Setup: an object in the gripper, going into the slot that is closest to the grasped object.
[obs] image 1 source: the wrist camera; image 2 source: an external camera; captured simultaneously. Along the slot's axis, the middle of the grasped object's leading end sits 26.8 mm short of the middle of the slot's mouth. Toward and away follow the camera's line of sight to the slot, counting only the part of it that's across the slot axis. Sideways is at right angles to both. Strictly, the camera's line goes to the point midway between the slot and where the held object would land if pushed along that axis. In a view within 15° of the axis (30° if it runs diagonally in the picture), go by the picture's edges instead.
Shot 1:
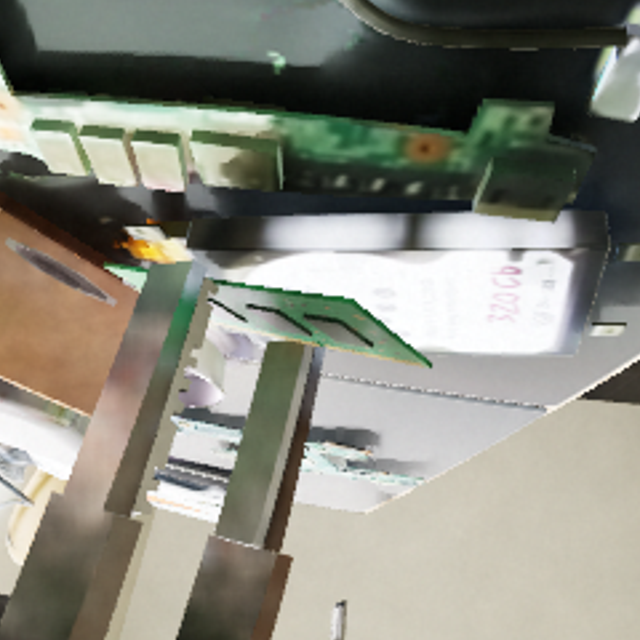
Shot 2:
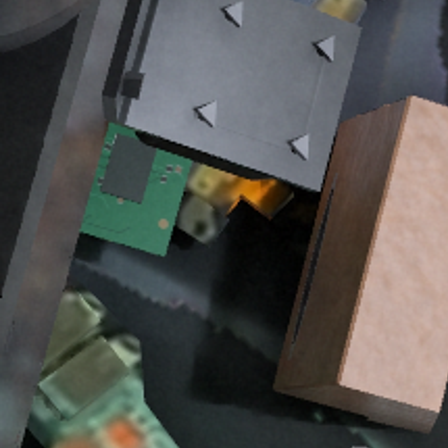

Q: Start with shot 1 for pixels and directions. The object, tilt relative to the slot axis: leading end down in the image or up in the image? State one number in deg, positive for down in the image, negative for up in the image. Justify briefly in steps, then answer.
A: Leading end at (150, 292)
50 mm back along its center line: (314, 323)
If it were straight, that would be at (301, 344)
The difference has a component of 25.0 px up in the image
At about 5.61 px/mm, that's 25.0 / 5.61 = 4.5 mm
Its rear end leans asin(4.5 / 50) = 5° that way, so its leading end points down in the image
Answer: +5

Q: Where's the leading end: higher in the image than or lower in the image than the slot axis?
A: Higher

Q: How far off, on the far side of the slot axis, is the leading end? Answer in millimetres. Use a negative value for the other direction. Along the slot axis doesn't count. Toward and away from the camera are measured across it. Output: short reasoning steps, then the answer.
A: Shot 1: leading end at (150, 292), slot at (63, 273)
Shot 2: leading end at (185, 181), slot at (313, 265)
Let g be the gap along the axis, d the offset away from shot 1's camera, and s the offset downward in shot 1
s ≈ -3.4 mm
In shot 1 it looks 20.8 mm out along the axis: 0.45 g + 0.89 d + 0.02 s = 20.8
In shot 2 it looks 27.5 mm out along the axis: 0.96 g + 0.08 d - 0.27 s = 27.5
Solving: g = 26.9 mm, d = 9.9 mm
Answer: +9.9

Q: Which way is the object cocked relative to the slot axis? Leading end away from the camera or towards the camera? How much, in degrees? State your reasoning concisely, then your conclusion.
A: If it were straight, the object would be seen about 34° from end-on
It's seen about 37° from end-on
Its rear end leans 37 - 34 = 3° away from the camera, so its leading end points towards the camera
Answer: Towards, 3°
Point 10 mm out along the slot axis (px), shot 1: (79, 280)
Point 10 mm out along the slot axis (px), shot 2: (264, 251)
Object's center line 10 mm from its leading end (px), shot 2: (134, 165)
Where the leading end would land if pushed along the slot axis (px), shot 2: (317, 221)
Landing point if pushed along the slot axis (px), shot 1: (98, 273)

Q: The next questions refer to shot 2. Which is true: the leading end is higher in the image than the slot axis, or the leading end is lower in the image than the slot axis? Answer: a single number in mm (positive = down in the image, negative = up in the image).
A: -8.4

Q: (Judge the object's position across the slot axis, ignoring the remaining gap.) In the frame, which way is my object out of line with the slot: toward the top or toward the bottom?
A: top
